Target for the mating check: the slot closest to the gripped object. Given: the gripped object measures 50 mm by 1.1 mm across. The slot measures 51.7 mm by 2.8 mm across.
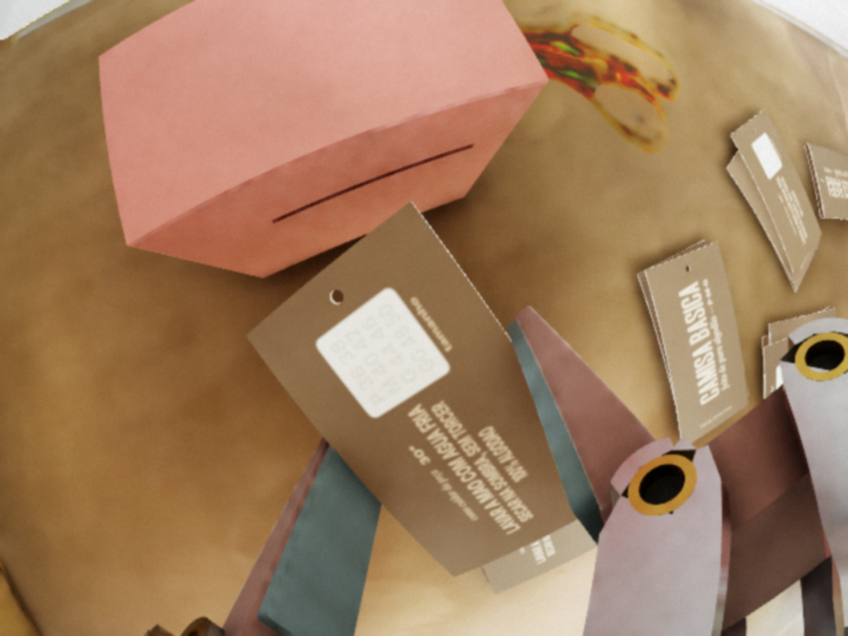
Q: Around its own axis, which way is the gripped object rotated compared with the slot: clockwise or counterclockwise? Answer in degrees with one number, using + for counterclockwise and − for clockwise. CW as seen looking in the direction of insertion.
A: 16
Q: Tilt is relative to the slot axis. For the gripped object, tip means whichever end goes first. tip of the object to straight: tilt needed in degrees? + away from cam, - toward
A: +2°
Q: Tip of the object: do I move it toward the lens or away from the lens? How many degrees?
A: Away from the lens, 2°
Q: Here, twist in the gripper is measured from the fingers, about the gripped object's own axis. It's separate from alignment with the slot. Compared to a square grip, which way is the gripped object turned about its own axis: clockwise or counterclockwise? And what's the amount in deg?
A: 1 degree clockwise
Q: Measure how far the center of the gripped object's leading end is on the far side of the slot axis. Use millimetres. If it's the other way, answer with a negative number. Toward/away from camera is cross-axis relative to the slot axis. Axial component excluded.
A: -3.6
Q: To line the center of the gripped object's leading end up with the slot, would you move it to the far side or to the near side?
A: Far side
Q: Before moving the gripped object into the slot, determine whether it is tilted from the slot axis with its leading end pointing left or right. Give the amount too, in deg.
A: 14 degrees left
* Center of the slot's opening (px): [373, 179]
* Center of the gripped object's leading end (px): [320, 272]
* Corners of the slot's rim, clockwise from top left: [269, 221], [475, 143], [472, 147], [273, 223]
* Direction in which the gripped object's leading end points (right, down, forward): [-0.59, -0.80, -0.10]
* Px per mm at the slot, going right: 4.3
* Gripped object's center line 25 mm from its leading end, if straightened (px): [363, 378]
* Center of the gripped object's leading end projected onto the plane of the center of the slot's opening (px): [295, 206]
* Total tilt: 14 degrees
